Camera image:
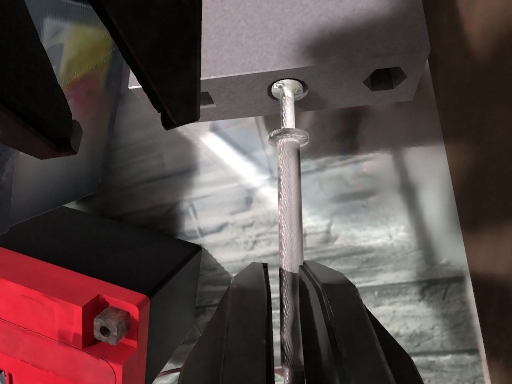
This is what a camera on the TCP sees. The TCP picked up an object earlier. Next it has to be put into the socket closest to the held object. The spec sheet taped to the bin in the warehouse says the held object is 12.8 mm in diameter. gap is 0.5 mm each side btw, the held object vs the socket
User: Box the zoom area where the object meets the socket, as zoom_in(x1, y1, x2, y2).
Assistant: zoom_in(190, 20, 390, 220)
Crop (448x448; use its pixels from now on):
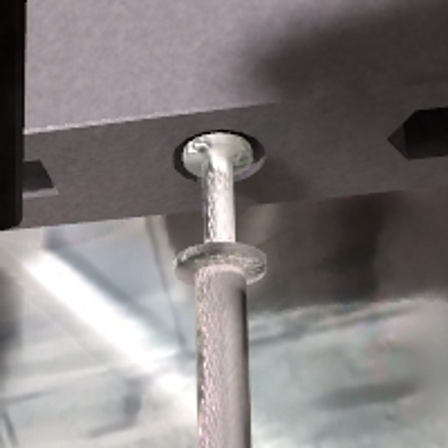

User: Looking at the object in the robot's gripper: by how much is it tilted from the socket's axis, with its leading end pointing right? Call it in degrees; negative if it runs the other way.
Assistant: 0

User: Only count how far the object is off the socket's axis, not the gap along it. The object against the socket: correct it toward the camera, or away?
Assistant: away

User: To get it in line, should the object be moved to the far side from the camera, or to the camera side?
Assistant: To the far side from the camera, 3.3 mm.

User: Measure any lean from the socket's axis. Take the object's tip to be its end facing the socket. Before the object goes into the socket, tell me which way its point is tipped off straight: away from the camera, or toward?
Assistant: Toward

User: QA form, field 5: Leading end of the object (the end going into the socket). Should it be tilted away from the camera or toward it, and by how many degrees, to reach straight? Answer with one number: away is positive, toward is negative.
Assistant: 4°

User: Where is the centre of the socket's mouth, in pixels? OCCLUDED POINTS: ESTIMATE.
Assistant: (218, 158)

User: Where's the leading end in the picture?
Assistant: (217, 152)

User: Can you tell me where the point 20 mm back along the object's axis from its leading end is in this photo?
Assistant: (220, 280)

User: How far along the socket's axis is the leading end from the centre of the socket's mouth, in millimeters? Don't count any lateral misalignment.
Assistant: 1.1 mm

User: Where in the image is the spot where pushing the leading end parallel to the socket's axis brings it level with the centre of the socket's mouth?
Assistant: (217, 145)
